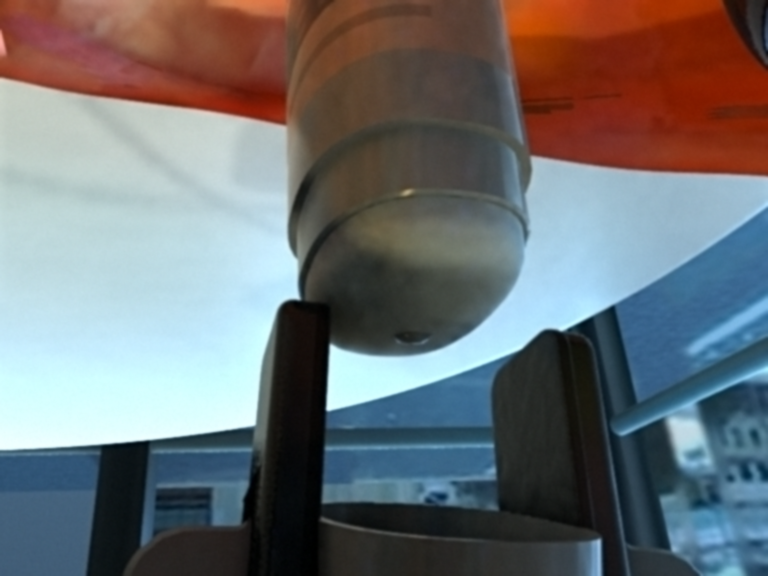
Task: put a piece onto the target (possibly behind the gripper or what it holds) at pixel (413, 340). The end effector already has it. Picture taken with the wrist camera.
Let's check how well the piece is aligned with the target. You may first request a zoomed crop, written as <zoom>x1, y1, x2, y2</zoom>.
<zoom>250, 126, 700, 576</zoom>
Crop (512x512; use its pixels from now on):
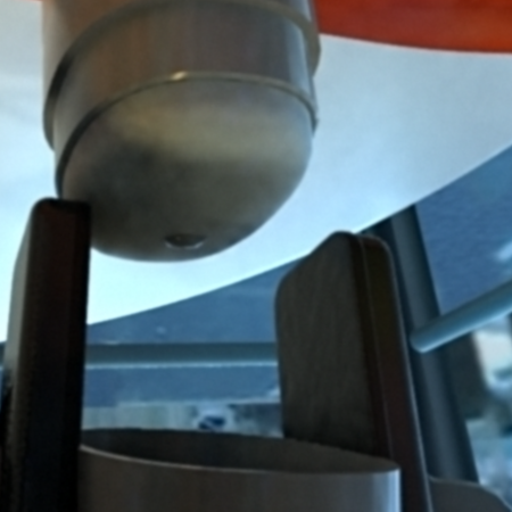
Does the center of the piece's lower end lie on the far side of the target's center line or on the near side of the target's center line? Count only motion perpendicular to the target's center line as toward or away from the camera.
Far side
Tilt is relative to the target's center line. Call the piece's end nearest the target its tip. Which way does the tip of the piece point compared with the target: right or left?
Right
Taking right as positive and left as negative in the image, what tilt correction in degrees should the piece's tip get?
-8°
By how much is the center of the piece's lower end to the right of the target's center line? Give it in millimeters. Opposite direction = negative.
1
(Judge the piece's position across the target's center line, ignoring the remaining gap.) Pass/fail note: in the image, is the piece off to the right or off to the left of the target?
Off to the right
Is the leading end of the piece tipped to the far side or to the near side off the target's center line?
Near side
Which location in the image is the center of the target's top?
(186, 244)
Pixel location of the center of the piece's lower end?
(211, 445)
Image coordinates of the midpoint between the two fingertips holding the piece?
(195, 242)
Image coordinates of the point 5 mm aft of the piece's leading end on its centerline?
(209, 495)
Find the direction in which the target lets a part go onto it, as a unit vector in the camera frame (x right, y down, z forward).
[-0.07, -0.91, 0.42]
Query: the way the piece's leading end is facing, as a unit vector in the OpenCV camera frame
[0.05, -0.97, 0.24]
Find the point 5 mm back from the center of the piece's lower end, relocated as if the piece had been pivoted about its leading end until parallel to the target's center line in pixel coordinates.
(216, 496)
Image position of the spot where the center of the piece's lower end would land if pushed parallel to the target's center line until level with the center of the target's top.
(192, 248)
